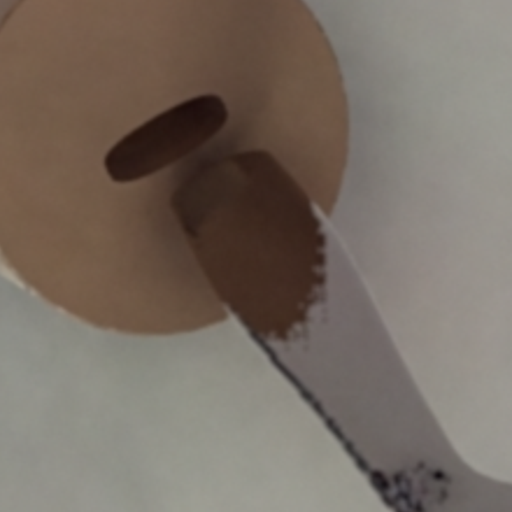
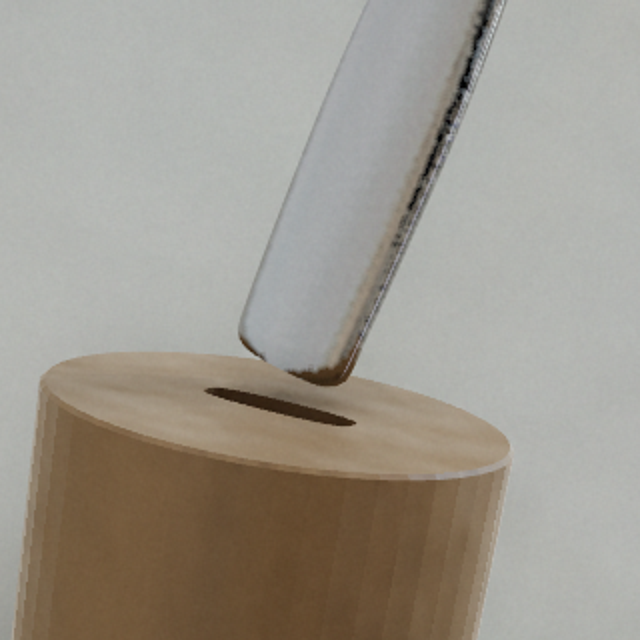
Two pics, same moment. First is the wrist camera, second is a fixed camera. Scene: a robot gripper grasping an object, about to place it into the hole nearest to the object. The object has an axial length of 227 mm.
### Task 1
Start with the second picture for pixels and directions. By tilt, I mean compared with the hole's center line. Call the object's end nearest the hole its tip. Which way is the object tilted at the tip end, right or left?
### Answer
Left
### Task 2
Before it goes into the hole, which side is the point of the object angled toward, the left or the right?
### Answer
It's angled toward the left.
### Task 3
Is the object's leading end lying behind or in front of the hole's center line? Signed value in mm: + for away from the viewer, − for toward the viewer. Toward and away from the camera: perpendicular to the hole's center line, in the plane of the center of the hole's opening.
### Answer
+9.6
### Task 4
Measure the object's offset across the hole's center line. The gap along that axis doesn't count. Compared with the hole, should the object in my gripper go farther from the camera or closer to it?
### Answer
It should go closer to the camera.
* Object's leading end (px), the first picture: x=217, y=176
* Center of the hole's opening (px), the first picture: x=166, y=138
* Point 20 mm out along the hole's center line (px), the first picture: x=210, y=151
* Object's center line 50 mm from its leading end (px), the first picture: x=292, y=284
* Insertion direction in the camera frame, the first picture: [-0.45, -0.13, 0.88]
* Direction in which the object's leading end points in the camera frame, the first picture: [-0.31, -0.31, 0.90]
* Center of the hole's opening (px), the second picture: x=279, y=406
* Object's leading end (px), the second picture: x=285, y=368
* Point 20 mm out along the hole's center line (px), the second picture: x=301, y=260
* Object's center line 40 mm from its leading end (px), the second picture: x=396, y=96
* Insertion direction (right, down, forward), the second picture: [-0.15, 0.94, 0.30]
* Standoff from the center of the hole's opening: 3.5 mm
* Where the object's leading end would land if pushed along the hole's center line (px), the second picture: x=282, y=392
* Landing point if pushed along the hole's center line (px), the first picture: x=210, y=174
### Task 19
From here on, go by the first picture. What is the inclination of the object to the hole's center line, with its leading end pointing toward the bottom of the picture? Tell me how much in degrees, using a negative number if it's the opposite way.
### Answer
-12
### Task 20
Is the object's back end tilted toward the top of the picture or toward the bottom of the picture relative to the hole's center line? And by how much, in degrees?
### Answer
Down, 12°
